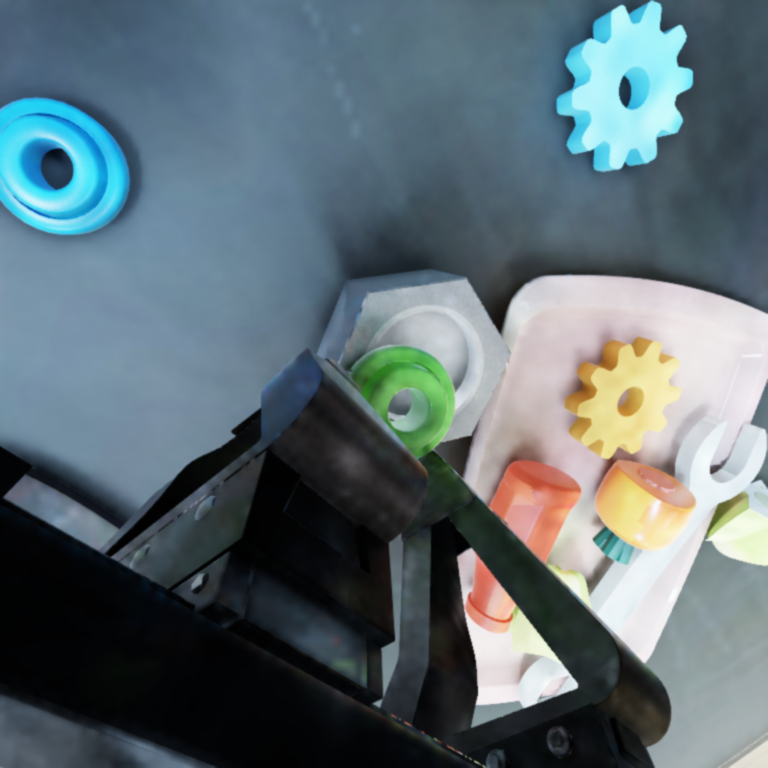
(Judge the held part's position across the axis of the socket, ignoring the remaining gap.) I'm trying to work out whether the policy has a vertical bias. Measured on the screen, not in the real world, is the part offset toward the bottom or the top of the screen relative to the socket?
Bottom

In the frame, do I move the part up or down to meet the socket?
up

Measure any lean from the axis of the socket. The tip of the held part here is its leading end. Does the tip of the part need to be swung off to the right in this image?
Yes.

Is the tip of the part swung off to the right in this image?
No.

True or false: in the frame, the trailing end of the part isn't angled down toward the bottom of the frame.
True

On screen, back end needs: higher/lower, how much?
Lower, 10°

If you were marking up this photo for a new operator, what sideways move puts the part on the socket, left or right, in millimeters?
Right, 13.2 mm

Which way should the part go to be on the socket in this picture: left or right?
right

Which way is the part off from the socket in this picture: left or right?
left
